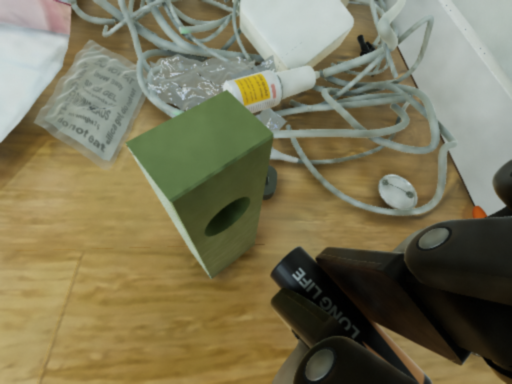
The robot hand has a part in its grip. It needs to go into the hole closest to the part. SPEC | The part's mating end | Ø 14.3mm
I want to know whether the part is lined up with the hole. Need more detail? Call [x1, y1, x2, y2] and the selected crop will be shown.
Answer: [160, 114, 430, 384]
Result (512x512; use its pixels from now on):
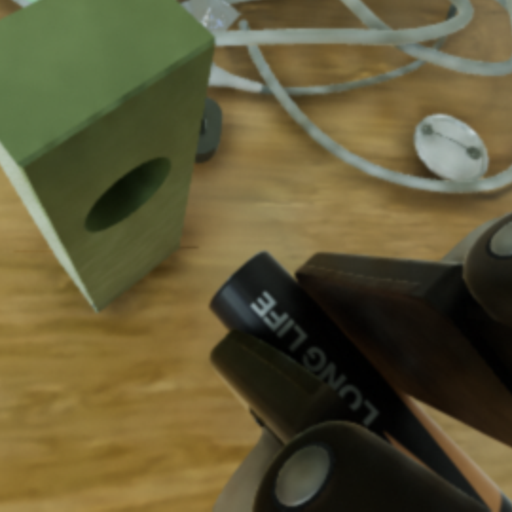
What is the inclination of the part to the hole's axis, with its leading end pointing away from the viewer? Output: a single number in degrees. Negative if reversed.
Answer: 3.1
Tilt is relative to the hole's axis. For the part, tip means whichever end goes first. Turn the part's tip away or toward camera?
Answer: toward
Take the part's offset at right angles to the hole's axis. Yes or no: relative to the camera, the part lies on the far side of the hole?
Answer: Yes
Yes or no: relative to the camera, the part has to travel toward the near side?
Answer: Yes
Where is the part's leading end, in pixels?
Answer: (236, 277)
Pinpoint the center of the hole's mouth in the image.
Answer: (129, 195)
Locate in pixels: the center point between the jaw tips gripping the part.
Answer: (302, 354)
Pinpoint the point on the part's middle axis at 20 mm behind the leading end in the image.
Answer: (325, 371)
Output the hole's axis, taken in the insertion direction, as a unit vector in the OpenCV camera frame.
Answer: [-0.64, -0.70, 0.32]
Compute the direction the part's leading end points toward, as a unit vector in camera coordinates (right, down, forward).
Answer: [-0.66, -0.65, 0.37]
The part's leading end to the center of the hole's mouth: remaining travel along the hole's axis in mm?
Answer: 23.5 mm
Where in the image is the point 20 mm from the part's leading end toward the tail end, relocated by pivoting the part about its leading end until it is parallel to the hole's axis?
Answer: (320, 374)
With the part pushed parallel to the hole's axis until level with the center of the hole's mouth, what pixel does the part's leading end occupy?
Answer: (152, 180)
